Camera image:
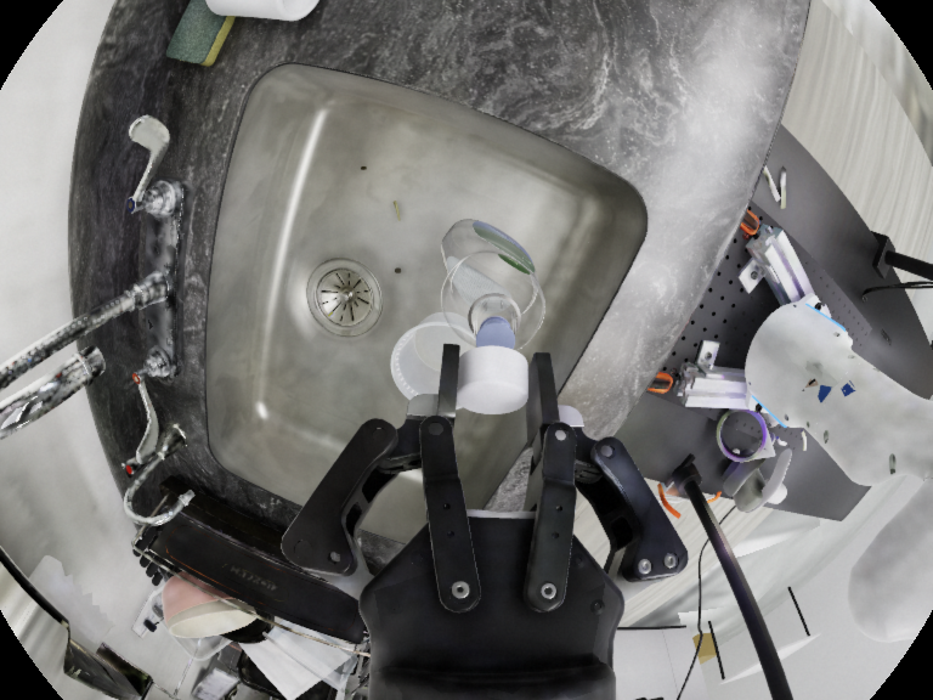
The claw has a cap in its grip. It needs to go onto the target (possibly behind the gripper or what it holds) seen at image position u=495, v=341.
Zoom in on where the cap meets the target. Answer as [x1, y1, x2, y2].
[410, 290, 550, 430]
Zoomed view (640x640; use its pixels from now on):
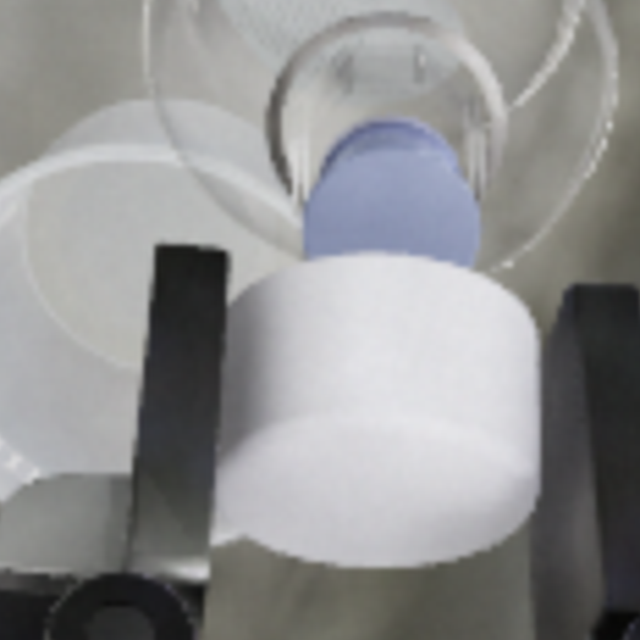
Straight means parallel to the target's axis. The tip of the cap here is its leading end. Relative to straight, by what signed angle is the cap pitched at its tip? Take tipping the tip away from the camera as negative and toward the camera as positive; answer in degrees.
+31°
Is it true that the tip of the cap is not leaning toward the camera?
No
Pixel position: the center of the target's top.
[391, 233]
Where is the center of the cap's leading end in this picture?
[376, 343]
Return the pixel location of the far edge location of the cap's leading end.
[383, 420]
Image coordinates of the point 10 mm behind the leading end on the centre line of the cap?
[374, 432]
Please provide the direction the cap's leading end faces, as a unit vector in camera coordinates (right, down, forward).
[0.05, -0.83, 0.55]
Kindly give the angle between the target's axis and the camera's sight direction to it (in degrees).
24°
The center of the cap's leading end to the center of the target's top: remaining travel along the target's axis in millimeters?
27.3 mm
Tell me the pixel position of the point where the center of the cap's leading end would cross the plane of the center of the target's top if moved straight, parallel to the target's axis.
[373, 230]
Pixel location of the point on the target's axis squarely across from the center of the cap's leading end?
[396, 345]
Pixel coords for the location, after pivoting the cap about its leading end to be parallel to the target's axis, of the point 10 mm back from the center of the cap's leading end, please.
[377, 393]
